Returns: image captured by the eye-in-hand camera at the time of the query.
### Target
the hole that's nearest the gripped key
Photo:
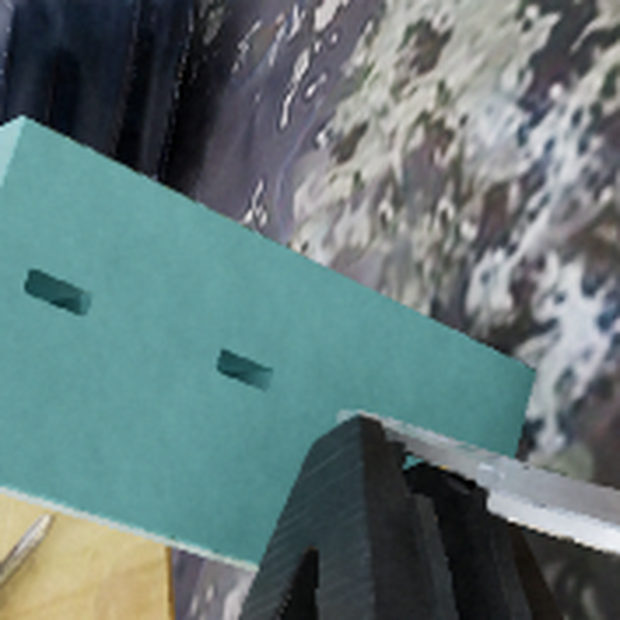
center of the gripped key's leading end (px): [345, 415]
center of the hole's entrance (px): [244, 370]
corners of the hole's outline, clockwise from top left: [222, 348], [273, 370], [267, 392], [214, 371]
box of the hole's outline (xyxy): [214, 348, 273, 392]
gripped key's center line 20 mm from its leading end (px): [436, 448]
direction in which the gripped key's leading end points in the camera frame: [-0.48, -0.15, 0.86]
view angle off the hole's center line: 31°
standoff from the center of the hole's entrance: 24 mm
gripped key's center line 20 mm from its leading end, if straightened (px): [454, 417]
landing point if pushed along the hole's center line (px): [242, 412]
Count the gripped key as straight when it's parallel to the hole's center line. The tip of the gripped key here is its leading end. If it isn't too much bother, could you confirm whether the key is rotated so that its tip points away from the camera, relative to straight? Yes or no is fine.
Yes
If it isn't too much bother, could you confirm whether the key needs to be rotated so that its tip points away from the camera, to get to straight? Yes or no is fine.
No
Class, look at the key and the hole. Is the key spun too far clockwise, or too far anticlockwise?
anticlockwise
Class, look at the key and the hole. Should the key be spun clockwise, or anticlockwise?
clockwise
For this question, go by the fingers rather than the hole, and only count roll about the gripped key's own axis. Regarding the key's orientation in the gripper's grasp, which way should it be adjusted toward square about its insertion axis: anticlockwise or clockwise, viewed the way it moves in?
Clockwise
